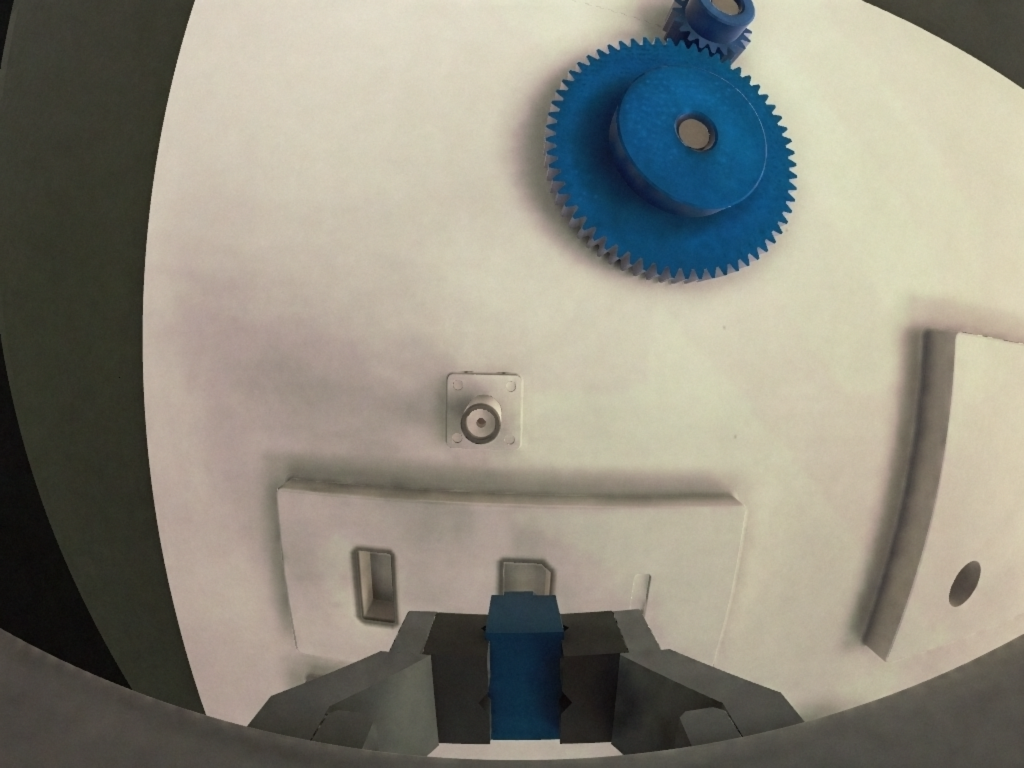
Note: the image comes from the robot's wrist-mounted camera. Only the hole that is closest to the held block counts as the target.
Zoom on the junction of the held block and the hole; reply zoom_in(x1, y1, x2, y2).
zoom_in(360, 468, 660, 768)
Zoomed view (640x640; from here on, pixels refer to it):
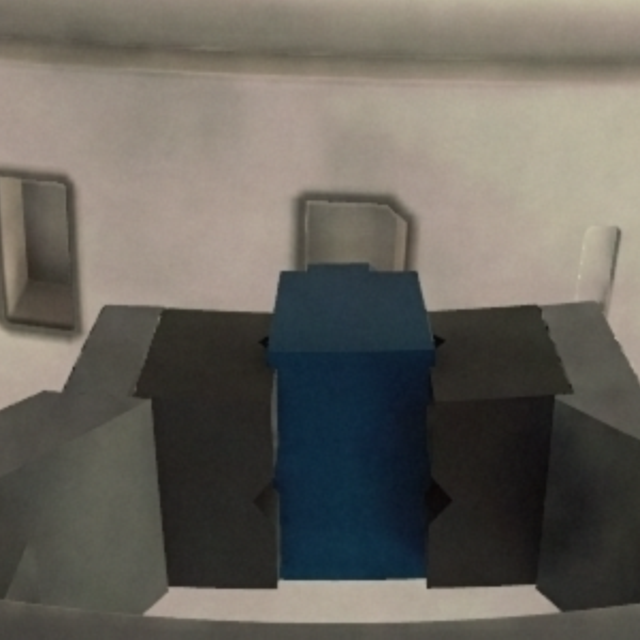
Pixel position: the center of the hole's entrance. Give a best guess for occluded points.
[354, 279]
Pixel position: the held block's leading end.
[350, 341]
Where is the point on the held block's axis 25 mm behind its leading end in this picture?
[354, 470]
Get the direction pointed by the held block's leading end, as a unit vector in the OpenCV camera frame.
[0.01, 0.07, 1.00]
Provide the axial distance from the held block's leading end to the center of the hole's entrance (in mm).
19.4 mm
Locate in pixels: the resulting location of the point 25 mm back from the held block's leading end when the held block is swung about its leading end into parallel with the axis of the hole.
[354, 514]
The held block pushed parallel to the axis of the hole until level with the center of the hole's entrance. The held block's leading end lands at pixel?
[347, 246]
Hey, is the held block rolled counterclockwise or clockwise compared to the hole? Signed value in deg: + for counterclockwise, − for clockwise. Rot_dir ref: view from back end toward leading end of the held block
3
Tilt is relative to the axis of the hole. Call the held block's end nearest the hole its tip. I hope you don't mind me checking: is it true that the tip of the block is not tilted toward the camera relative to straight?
Yes
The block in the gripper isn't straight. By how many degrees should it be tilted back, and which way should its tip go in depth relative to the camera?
10°, tip toward the camera
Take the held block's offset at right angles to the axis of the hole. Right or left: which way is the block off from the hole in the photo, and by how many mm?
Left, 0.6 mm
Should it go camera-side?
No.
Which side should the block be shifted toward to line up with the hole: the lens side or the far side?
the far side
